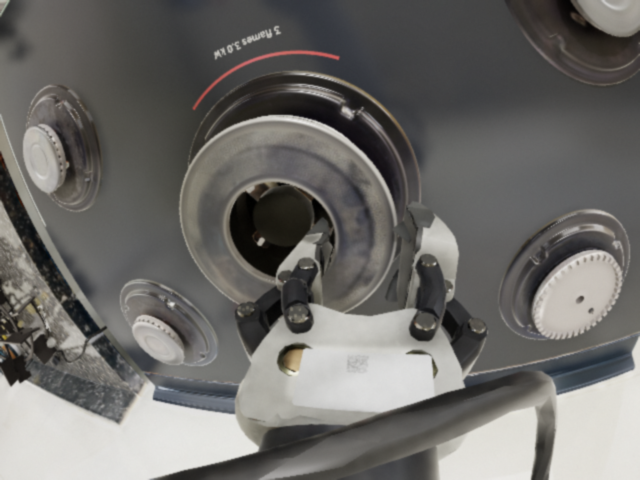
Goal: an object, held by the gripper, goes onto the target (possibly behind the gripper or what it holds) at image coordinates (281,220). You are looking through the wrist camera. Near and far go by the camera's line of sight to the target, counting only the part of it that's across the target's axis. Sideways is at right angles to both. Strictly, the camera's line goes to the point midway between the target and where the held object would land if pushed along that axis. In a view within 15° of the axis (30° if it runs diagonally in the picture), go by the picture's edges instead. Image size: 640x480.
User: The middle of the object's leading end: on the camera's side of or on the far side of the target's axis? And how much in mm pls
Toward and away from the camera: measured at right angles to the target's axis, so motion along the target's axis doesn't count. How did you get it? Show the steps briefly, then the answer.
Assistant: Leading end at [280, 233], target at [281, 220]
Gap along the axis ≈ 20.5 mm
Pushed straight on, it lands at [289, 217]
Its miss has a component of 6.9 px towards the camera
Scale that way ≈ 1.3 px/mm
Offset = 6.9 / 1.3 = 5.3 mm
So: camera's side, 5.3 mm
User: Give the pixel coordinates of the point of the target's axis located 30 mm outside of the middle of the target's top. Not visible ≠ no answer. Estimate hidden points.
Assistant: [266, 244]
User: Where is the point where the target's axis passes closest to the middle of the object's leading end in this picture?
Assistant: [271, 236]
